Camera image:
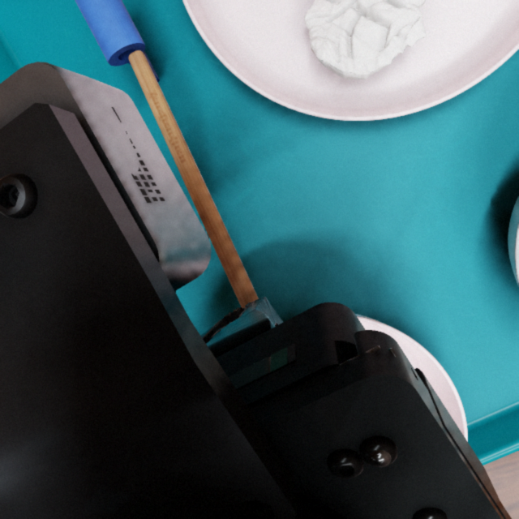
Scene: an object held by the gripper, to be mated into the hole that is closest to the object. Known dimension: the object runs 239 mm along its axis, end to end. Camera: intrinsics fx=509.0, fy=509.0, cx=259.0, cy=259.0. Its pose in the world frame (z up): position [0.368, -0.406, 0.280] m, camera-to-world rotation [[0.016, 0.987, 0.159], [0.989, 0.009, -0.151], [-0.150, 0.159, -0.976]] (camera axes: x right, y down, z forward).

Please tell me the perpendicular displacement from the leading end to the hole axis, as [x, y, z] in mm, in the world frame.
[1.8, -3.6, -3.0]
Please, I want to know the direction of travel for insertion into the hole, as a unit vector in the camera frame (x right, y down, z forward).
[-0.46, -0.88, -0.07]
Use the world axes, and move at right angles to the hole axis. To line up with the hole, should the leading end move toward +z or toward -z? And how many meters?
-z, 0.0030 m
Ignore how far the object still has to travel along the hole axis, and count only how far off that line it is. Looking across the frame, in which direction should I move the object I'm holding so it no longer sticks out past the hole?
To the left.
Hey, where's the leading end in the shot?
[135, 55]
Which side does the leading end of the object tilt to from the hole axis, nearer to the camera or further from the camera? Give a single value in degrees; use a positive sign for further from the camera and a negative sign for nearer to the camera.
18
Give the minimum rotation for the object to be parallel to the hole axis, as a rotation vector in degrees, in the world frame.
[-8, 16, -2]
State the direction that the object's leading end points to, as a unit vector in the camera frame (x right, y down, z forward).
[-0.42, -0.88, 0.24]
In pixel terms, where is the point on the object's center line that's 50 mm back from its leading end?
[180, 151]
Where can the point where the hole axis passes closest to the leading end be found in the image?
[130, 61]
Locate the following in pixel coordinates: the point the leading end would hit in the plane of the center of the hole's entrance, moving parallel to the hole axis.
[132, 48]
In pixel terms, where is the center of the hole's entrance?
[127, 54]
